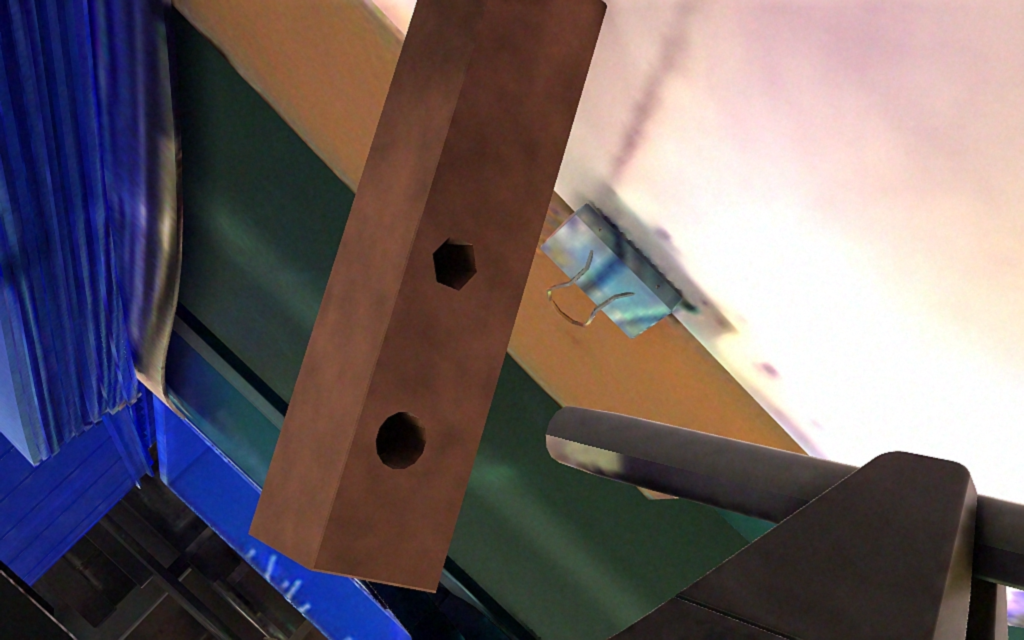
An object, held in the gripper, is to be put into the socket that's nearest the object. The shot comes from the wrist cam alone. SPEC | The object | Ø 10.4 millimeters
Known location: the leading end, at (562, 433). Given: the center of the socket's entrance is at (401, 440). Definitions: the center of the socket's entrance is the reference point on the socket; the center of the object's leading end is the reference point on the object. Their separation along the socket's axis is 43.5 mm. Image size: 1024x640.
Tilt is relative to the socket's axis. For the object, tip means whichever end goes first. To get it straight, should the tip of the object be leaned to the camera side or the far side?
Lean it 3° to the far side.
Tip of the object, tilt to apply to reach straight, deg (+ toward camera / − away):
-3°
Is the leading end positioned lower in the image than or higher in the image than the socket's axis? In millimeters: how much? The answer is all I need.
9.1 mm higher
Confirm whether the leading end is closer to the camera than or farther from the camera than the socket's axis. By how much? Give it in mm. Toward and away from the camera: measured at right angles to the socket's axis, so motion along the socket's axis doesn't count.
2.2 mm farther
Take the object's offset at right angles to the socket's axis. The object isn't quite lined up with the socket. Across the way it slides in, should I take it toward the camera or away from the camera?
toward
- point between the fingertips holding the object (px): (957, 505)
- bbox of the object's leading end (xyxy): [540, 405, 582, 461]
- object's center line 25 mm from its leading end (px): (676, 461)
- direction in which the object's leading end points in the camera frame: [-0.64, -0.08, 0.76]
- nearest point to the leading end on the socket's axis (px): (537, 483)
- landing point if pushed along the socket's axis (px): (423, 398)
